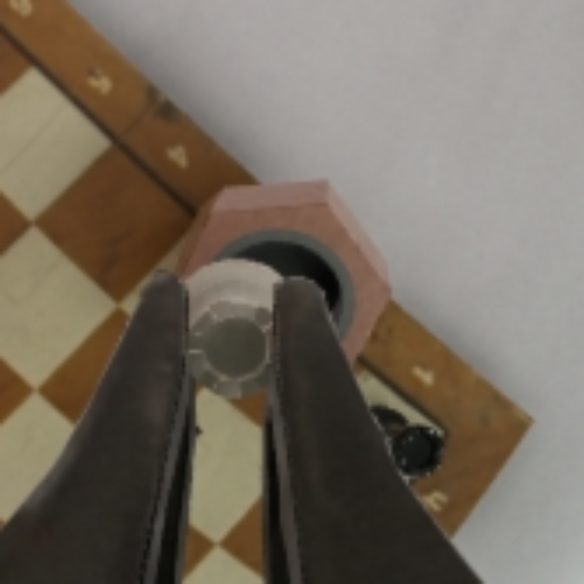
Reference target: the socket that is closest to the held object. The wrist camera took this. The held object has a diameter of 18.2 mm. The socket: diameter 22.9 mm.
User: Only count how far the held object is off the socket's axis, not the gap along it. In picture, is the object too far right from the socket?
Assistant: No

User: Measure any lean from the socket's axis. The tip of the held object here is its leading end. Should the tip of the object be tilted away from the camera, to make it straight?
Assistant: No

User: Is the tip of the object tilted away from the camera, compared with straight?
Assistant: Yes

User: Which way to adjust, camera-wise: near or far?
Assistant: Far.

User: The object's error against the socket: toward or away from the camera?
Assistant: Toward

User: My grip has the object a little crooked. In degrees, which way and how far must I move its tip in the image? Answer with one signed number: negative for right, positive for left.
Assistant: -3°

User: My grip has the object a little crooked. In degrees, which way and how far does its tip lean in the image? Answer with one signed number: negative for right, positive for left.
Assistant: 3°
